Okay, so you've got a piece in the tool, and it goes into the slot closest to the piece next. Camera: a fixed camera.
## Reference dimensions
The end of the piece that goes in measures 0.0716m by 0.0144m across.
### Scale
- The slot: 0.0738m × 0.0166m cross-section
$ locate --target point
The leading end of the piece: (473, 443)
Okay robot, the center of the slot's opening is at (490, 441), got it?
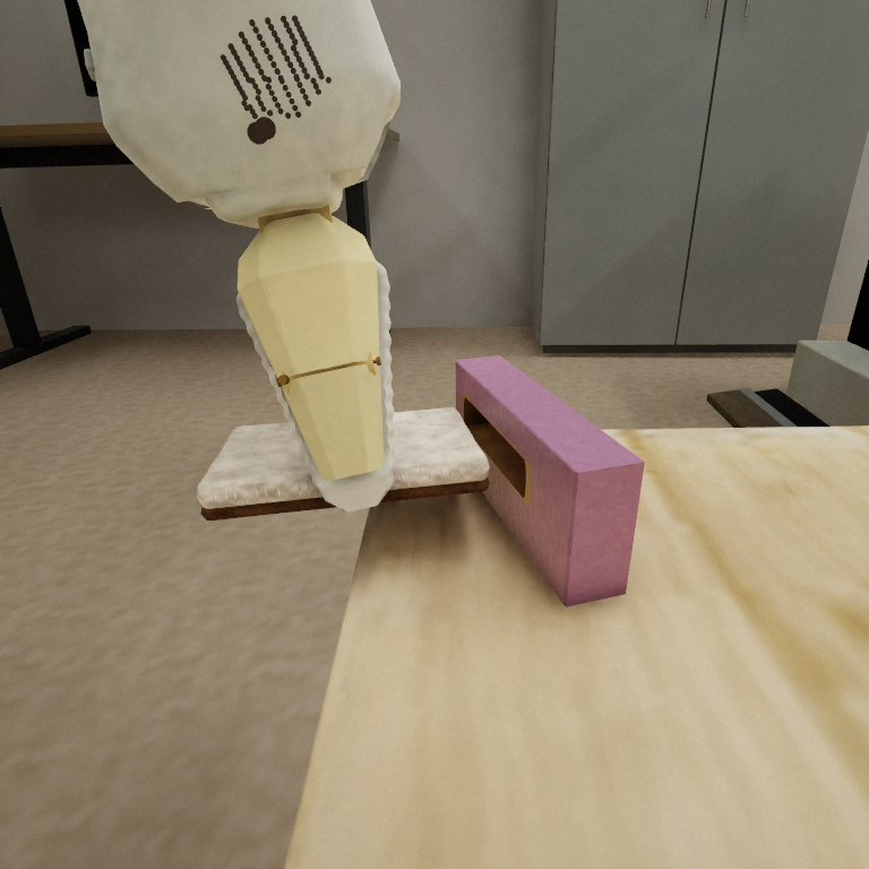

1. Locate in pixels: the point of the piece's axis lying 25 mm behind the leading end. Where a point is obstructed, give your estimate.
(415, 449)

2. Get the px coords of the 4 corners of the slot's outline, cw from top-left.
(463, 394), (526, 461), (524, 500), (463, 426)

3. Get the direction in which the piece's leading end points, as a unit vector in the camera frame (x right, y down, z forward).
[0.99, -0.09, 0.12]

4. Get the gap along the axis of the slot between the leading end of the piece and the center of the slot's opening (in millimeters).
7.9 mm

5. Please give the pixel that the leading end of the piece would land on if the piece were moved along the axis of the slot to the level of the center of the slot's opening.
(490, 441)

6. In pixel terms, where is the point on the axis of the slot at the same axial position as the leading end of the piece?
(473, 444)

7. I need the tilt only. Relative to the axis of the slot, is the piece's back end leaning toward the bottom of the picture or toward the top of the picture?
up

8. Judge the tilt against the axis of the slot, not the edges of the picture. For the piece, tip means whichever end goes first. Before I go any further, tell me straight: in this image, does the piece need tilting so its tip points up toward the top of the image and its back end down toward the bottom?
Yes

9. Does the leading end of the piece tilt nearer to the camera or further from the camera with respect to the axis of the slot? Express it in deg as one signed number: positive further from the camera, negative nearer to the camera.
-7

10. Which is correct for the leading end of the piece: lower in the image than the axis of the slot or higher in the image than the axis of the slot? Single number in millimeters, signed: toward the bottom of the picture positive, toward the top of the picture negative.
-0.1

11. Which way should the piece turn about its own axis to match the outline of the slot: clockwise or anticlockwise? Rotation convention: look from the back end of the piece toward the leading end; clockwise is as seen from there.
clockwise
